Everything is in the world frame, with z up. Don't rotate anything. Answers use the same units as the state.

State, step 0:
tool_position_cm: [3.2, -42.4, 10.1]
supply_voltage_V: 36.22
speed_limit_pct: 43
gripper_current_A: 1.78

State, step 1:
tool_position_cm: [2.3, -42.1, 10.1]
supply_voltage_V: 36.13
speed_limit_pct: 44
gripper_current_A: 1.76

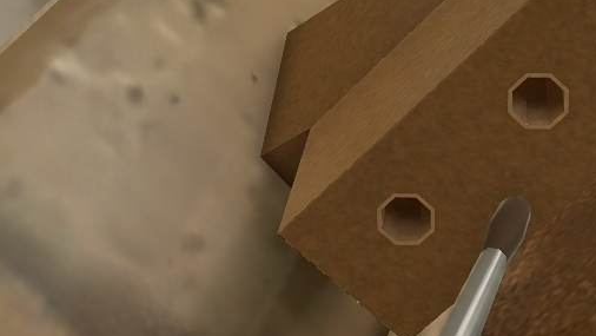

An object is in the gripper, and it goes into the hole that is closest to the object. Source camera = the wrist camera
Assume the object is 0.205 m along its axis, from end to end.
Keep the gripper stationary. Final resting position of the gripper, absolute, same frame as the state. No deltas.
[2.3, -42.1, 10.1]
